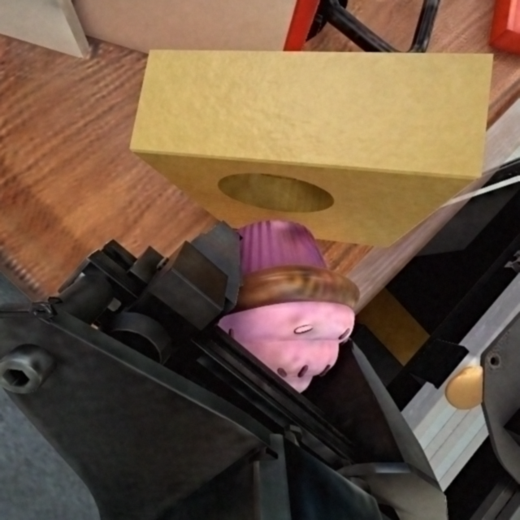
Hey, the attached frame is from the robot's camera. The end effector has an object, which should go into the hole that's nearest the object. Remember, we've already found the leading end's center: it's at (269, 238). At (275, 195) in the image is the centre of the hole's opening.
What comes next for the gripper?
Tilt the object's tail end 13.3 deg to the left and 16.6 deg away from the viewer, pivoting on its leading end. Move the object 6.6 mm toward the viewer. Then slide it straight in.

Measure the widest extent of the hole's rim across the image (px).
118 px

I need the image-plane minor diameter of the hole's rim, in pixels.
35 px

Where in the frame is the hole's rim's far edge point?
(273, 210)

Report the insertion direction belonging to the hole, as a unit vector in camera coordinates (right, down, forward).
[0.16, -0.98, 0.09]

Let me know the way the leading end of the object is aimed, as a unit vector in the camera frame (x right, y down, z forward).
[-0.08, -0.93, 0.37]

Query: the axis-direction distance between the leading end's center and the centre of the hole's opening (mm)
14.0 mm

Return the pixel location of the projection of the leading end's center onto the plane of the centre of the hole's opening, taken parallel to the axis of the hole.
(275, 201)

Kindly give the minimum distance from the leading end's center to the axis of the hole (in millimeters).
6.6 mm
